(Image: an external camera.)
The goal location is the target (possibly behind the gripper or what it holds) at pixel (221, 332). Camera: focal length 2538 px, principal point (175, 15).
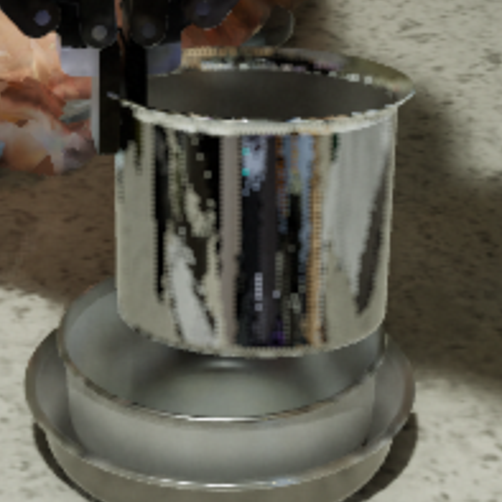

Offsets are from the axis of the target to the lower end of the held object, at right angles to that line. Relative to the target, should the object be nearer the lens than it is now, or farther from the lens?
Farther
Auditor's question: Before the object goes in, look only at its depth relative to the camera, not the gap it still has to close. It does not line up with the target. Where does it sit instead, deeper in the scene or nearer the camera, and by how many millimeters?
Nearer the camera, 5 mm
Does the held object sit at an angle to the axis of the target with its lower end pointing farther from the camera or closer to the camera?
closer
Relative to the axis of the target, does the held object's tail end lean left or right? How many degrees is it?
0°
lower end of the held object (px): (250, 315)
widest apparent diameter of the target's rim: 314 px
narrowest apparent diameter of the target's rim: 156 px
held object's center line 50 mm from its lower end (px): (254, 171)
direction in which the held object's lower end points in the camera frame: [-0.02, 0.98, 0.21]
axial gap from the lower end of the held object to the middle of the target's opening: 10 mm
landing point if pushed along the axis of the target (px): (250, 340)
